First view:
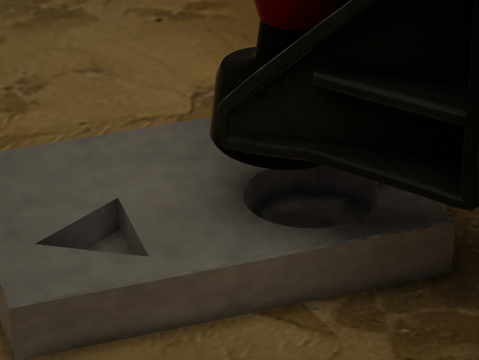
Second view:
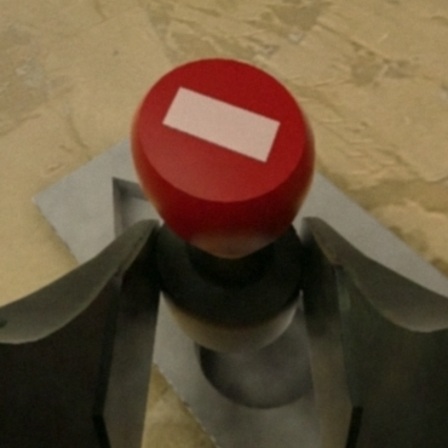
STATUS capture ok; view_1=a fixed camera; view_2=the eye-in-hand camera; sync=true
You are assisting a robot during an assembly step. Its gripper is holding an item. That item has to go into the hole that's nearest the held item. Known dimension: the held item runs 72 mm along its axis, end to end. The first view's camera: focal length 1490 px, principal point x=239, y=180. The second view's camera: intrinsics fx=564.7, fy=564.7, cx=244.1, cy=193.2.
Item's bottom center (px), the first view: x=277, y=141
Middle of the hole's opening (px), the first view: x=311, y=193
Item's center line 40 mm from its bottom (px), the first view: x=294, y=12
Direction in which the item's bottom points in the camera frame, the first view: [-0.10, 0.87, 0.47]
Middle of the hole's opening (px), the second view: x=258, y=339
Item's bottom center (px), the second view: x=229, y=285
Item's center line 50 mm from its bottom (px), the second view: x=219, y=193
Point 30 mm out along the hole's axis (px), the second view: x=250, y=296
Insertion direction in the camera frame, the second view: [0.09, 0.57, 0.81]
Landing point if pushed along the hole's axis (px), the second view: x=237, y=313
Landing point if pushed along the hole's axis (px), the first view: x=277, y=199

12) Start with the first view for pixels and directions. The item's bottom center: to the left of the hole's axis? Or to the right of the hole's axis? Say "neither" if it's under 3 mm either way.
Left

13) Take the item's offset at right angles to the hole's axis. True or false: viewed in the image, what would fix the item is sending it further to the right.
True

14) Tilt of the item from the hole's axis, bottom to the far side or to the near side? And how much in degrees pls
Near side, 3 deg

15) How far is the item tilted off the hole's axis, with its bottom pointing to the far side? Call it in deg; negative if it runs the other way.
-3

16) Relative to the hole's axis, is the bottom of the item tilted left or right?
Left

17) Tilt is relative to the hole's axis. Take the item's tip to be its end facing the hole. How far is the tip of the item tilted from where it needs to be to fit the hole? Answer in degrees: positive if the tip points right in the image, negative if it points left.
-6°

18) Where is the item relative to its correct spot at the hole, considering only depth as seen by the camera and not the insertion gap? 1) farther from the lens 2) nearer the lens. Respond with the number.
2

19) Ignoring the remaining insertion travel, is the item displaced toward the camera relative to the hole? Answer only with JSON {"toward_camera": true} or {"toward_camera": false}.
{"toward_camera": true}
